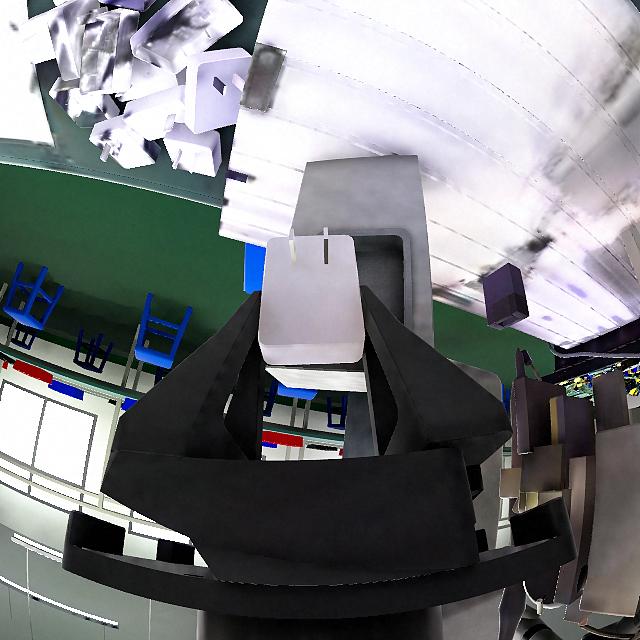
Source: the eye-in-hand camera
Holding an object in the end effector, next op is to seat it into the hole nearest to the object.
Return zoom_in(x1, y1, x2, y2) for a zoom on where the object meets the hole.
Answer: zoom_in(200, 180, 480, 460)
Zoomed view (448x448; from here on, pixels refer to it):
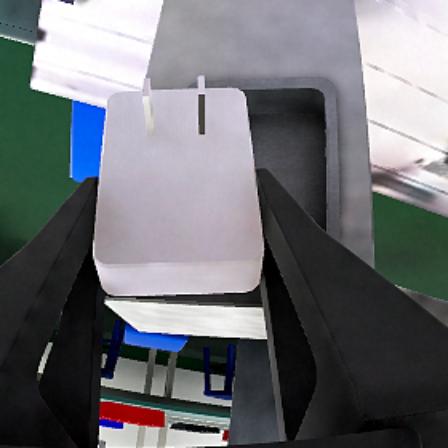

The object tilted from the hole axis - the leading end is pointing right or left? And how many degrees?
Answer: left, 13 deg

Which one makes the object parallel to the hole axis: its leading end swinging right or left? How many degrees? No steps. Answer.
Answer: right, 13 deg

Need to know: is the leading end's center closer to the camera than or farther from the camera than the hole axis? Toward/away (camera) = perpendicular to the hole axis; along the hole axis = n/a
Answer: closer

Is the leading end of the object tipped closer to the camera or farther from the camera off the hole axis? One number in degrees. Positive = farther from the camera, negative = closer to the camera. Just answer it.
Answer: -2

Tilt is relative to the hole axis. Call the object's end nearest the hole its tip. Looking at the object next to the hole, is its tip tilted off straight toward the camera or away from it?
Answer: Its tip is tilted off toward the camera.

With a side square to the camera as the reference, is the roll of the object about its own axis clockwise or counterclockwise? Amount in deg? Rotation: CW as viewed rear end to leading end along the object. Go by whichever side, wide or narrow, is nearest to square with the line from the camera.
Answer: clockwise, 2 deg

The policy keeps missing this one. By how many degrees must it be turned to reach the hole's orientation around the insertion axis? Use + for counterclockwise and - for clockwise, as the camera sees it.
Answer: -9°

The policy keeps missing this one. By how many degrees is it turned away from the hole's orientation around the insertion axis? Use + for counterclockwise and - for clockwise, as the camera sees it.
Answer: 9°
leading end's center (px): (179, 199)
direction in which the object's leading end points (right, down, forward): [0.02, 0.53, 0.85]
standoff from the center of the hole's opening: 11 mm
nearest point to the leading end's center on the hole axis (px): (248, 145)
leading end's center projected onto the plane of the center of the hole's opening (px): (188, 218)
